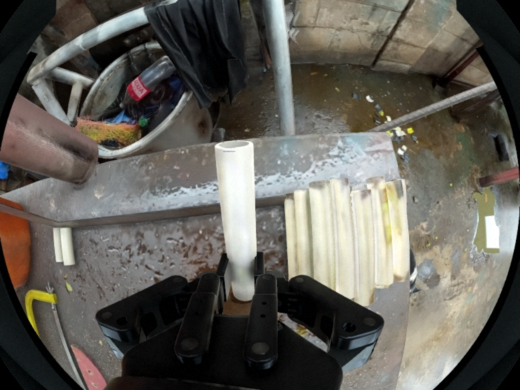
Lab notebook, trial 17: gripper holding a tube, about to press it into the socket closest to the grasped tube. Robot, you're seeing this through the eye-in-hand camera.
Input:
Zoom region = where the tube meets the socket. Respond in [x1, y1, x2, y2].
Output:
[180, 170, 340, 330]
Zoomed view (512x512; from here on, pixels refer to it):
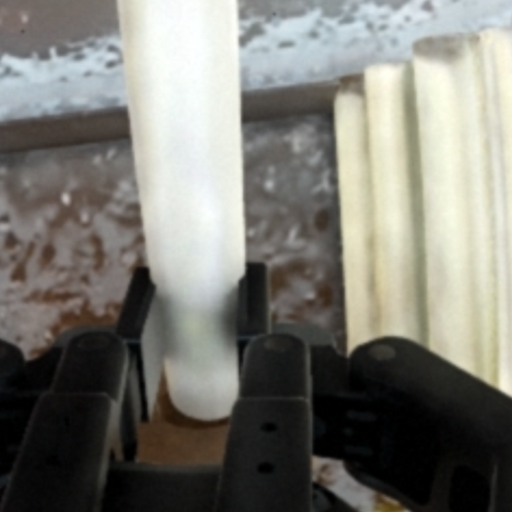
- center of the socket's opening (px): (204, 403)
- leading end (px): (209, 389)
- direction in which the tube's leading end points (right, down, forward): [0.02, 0.90, 0.43]
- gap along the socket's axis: 7.8 mm
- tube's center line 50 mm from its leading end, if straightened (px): (194, 218)
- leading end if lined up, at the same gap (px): (201, 380)
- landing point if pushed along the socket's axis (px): (211, 412)
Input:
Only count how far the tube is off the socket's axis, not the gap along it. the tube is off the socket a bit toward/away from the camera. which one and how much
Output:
toward, 5.4 mm
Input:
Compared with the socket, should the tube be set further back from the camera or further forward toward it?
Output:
Further back
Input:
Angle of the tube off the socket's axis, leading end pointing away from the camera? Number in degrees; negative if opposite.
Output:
22
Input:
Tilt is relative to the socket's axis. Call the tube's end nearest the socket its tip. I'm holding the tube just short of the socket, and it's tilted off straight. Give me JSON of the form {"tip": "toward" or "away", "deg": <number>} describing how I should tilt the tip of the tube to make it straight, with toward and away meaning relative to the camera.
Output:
{"tip": "toward", "deg": 22}
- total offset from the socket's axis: 5.7 mm
